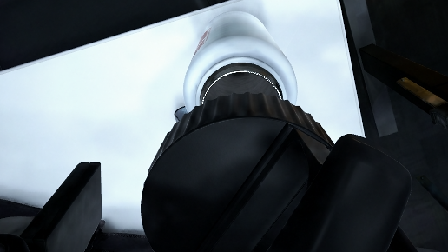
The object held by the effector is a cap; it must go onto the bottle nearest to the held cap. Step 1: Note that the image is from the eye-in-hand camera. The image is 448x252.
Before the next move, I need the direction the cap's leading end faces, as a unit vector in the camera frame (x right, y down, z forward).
[-0.01, -0.33, 0.94]
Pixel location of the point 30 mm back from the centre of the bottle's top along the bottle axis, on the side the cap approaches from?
x=243, y=128
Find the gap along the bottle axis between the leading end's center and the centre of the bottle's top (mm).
107
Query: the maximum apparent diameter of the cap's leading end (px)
180
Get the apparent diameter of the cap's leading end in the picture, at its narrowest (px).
156
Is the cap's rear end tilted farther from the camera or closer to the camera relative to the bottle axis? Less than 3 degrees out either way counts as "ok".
ok
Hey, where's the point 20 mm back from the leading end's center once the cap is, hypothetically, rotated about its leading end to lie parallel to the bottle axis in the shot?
x=249, y=210
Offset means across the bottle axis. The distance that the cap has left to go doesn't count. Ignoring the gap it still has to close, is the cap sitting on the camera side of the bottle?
Yes
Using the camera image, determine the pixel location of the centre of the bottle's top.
x=242, y=110
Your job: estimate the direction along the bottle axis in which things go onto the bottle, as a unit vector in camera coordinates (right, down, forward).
[-0.02, -0.33, 0.94]
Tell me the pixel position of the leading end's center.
x=246, y=176
